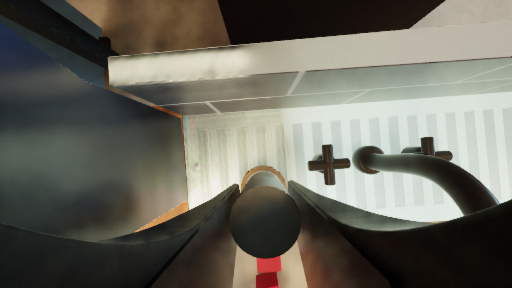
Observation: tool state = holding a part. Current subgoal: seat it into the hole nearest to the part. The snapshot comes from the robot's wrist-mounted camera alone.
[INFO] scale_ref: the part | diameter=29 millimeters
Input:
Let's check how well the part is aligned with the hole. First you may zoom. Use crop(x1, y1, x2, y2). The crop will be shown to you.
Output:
crop(200, 140, 310, 250)
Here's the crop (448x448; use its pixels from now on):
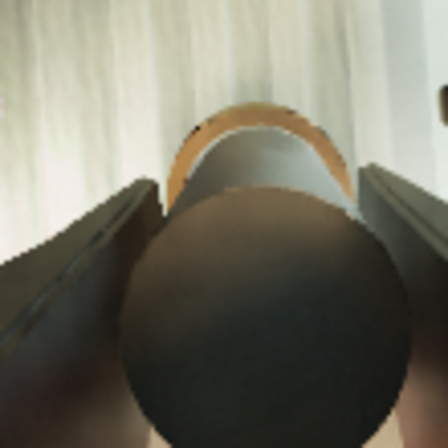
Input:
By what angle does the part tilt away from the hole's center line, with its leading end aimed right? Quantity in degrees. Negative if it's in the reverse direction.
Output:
1.8
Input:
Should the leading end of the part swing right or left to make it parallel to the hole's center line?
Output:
left
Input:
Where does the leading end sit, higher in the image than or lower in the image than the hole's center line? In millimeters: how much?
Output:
higher, 2.5 mm
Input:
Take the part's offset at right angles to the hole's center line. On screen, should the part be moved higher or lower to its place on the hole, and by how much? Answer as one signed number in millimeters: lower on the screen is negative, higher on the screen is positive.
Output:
-2.5 mm
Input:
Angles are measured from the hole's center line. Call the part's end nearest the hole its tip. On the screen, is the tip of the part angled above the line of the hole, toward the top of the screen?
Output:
No
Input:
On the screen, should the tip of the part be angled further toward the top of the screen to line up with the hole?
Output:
Yes
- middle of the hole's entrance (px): [259, 202]
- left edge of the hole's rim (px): [182, 202]
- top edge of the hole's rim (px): [259, 125]
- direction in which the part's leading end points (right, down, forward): [0.03, 0.07, 1.00]
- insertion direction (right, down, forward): [0.00, 0.02, 1.00]
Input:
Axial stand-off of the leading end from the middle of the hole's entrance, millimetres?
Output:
Hard to tell when looking along the axis: probably 6 to 25 mm. A side view would help.
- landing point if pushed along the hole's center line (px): [259, 190]
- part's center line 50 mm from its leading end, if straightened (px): [272, 268]
